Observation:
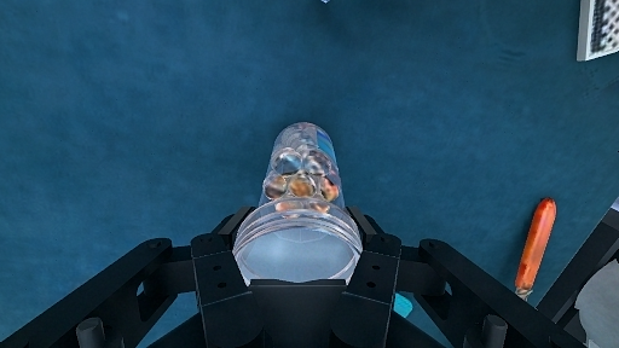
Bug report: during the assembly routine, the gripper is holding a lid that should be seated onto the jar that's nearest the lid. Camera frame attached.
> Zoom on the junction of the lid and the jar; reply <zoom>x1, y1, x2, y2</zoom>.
<zoom>200, 110, 430, 340</zoom>
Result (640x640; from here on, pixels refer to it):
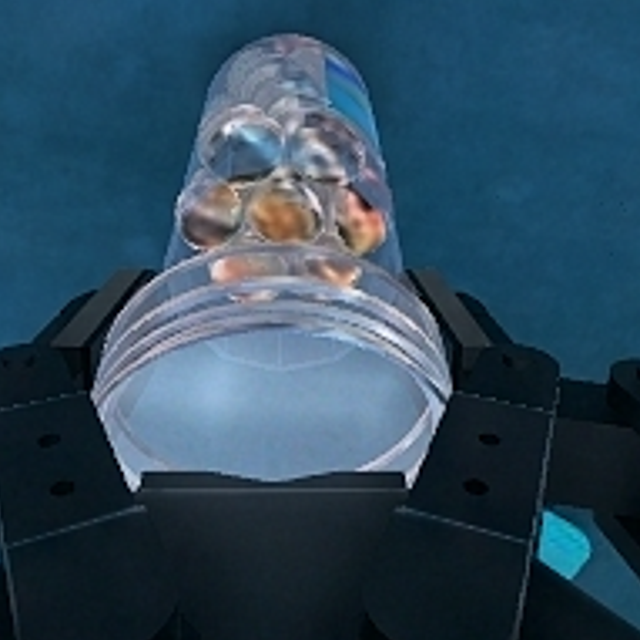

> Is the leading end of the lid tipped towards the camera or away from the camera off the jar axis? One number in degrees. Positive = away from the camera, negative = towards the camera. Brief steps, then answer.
If it were straight, the lid would be seen about 37° from end-on
It's seen about 45° from end-on
Its tail end leans 45 - 37 = 8° away from the camera, so its leading end points towards the camera
=> -8
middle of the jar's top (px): x=284, y=271
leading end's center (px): x=275, y=379
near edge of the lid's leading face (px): x=271, y=239
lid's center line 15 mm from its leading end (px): x=275, y=456
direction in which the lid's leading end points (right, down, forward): [-0.04, -0.51, 0.86]
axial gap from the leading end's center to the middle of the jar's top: 34.2 mm
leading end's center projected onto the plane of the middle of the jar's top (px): x=274, y=274
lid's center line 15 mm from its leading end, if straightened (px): x=275, y=444
